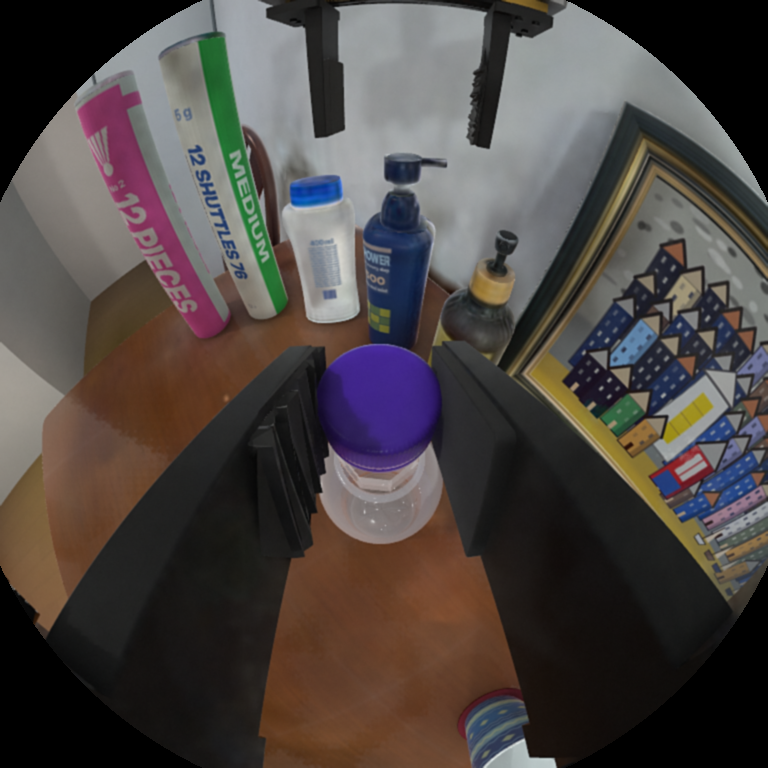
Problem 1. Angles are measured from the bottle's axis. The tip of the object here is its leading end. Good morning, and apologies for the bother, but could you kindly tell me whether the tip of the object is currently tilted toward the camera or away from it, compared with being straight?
Toward
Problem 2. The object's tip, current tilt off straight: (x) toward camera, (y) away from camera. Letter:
x
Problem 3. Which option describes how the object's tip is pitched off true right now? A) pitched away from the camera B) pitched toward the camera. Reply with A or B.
B
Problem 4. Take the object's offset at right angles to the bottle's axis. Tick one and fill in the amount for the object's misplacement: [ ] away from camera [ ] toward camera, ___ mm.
Away from camera, 5 mm
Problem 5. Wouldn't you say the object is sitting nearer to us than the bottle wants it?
No
